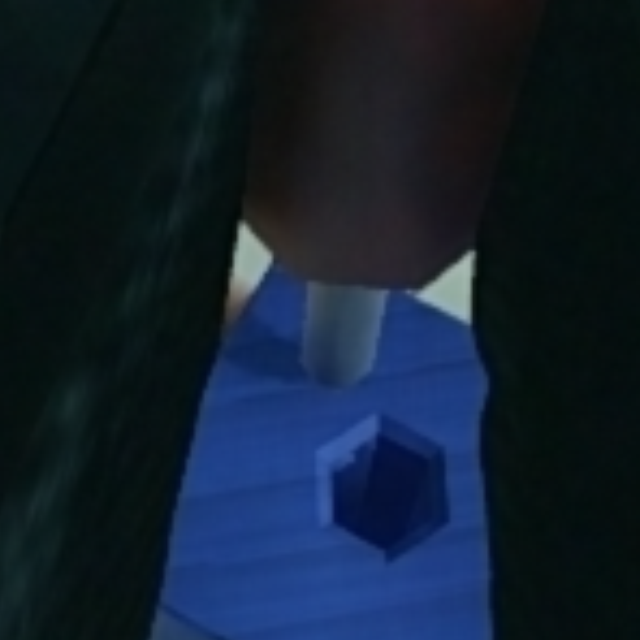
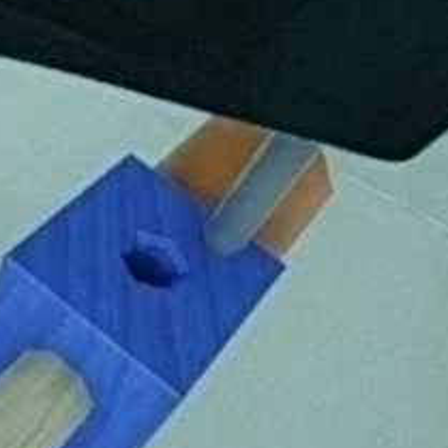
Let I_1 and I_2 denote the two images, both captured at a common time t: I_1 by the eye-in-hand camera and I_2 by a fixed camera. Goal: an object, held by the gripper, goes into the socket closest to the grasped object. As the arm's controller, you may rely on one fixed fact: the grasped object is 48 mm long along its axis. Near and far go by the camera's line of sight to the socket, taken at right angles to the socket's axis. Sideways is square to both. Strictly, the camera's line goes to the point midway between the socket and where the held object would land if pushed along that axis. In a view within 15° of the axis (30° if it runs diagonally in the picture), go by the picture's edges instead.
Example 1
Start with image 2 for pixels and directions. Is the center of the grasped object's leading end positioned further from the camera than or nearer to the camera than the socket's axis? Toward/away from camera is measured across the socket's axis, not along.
further

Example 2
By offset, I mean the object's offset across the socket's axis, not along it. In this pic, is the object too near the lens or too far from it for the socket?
Too far

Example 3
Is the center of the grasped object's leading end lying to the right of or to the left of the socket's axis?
right

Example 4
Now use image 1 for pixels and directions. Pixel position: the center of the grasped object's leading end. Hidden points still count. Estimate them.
x=334, y=372

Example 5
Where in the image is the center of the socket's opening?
x=383, y=486

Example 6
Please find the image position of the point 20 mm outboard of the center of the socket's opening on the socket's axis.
x=418, y=347

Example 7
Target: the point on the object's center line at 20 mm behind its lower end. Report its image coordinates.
x=359, y=205

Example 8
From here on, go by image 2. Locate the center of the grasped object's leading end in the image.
x=212, y=251

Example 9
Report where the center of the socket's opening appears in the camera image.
x=153, y=260

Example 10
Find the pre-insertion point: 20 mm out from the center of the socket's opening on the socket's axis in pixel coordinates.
x=239, y=119

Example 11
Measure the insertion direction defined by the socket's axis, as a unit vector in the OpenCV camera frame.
[-0.24, 0.62, 0.75]

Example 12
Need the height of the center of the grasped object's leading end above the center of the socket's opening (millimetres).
1 mm

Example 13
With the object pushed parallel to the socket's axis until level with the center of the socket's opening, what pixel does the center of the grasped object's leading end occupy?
x=208, y=257

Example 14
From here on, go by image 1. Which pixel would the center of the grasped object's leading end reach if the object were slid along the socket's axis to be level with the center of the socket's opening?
x=333, y=379
